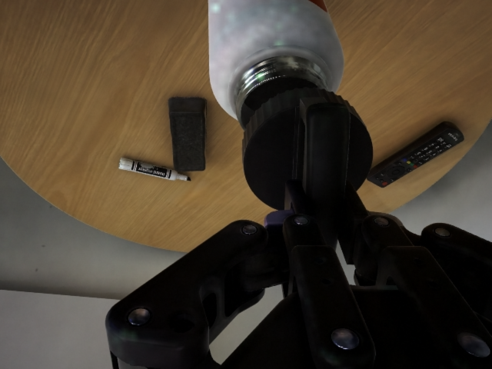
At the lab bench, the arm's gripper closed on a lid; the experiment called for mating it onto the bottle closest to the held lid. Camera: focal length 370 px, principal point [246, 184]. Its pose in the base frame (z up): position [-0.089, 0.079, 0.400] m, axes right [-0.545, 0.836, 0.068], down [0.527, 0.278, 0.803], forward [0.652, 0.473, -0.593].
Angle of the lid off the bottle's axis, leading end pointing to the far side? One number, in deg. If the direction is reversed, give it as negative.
19.1
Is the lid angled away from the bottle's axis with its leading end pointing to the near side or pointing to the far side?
Far side
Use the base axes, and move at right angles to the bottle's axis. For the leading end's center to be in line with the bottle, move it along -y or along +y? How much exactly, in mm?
-y, 4 mm
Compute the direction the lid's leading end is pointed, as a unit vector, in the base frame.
[0.25, 0.22, -0.94]
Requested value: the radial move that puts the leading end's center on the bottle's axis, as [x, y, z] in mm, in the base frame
[5.3, -4.5, 0.0]
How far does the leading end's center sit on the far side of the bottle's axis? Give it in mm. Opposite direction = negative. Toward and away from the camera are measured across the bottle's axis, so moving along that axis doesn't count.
0
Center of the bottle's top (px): [283, 113]
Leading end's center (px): [301, 145]
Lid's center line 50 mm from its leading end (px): [317, 197]
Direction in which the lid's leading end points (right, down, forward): [-0.02, -0.57, 0.82]
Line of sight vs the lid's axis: 30.0°
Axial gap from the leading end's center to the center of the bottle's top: 29 mm
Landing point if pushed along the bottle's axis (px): [294, 110]
